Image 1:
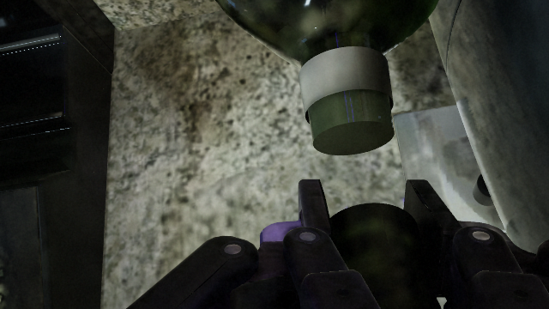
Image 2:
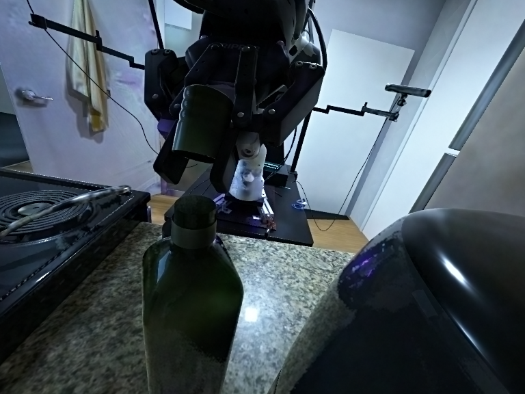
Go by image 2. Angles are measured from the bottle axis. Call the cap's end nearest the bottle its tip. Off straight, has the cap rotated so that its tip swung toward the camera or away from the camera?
Toward the camera
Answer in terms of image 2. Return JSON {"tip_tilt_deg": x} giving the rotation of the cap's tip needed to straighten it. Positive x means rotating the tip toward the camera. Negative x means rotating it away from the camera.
{"tip_tilt_deg": -26}
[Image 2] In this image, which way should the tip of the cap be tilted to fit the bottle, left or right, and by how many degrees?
Right, 7 degrees
